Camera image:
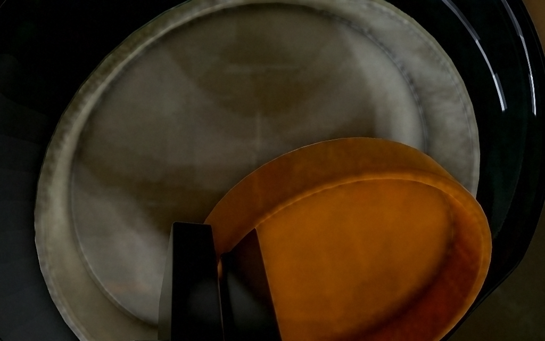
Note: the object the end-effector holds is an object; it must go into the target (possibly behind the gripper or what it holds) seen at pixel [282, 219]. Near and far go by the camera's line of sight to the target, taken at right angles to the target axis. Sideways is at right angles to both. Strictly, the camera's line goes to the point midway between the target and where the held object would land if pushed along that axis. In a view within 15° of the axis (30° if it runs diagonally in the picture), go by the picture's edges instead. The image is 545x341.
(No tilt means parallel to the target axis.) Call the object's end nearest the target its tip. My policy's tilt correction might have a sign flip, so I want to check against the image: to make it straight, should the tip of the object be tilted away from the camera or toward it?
The tip should be tilted away from the camera.
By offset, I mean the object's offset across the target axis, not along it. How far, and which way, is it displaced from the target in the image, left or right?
3.5 mm right
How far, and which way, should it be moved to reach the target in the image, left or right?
3.5 mm left
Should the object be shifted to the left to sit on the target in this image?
Yes
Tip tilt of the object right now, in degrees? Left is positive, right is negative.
-7.7°
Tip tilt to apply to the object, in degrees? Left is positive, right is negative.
+7.7°
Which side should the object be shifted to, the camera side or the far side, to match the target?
The camera side, 10.0 mm.
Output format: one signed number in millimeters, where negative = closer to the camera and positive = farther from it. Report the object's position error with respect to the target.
10.0
